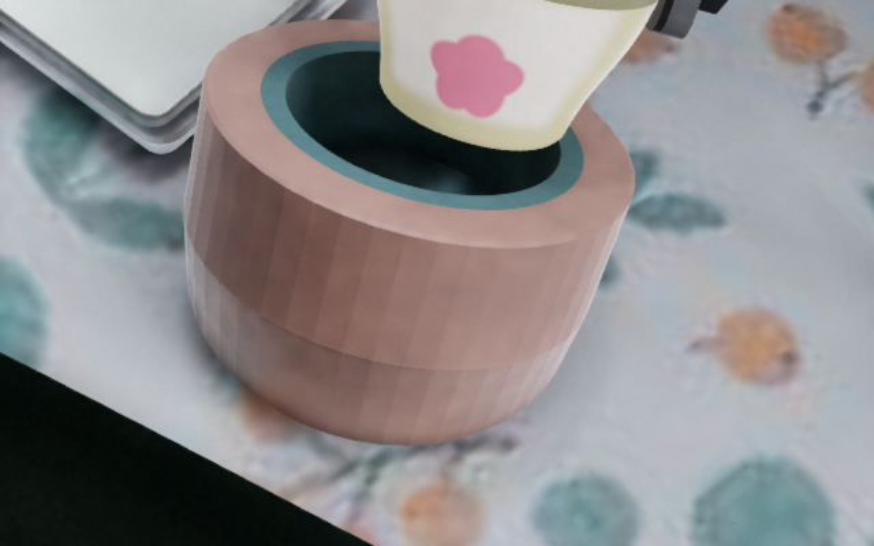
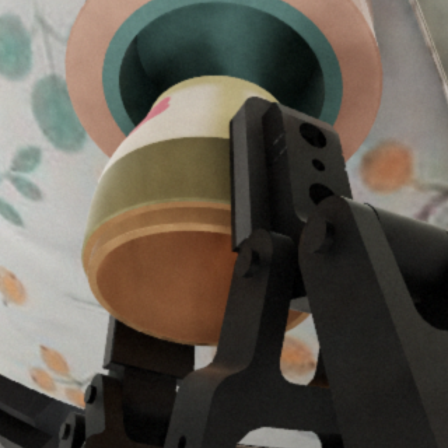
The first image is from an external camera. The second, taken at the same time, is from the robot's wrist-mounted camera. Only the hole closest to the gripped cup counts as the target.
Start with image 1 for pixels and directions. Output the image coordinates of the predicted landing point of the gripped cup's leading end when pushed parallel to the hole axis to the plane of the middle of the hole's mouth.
(468, 116)
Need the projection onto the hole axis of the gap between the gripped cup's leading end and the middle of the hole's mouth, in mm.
3
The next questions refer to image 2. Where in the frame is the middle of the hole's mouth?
(220, 94)
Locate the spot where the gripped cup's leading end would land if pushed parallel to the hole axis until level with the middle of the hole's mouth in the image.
(219, 123)
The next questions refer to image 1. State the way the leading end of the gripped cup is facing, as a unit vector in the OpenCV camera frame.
[-0.26, 0.82, 0.50]
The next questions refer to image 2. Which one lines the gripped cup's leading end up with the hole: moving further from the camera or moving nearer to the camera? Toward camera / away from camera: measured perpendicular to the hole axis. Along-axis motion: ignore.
nearer
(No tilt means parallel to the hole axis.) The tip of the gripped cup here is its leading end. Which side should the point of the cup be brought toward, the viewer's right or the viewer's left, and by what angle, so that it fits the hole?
The viewer's right, 2.1°
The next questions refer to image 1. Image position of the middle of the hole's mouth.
(425, 117)
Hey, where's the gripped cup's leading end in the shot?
(472, 104)
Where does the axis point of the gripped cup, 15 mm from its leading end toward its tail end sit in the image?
(492, 38)
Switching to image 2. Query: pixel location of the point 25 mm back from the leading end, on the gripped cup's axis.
(212, 194)
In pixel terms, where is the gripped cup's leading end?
(218, 129)
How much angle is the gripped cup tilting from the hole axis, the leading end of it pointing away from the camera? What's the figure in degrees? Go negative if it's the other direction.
-2.1
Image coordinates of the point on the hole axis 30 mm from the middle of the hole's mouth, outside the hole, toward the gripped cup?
(209, 167)
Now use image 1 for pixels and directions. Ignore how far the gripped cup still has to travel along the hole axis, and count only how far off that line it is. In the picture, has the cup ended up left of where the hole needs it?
No
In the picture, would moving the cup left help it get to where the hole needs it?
Yes
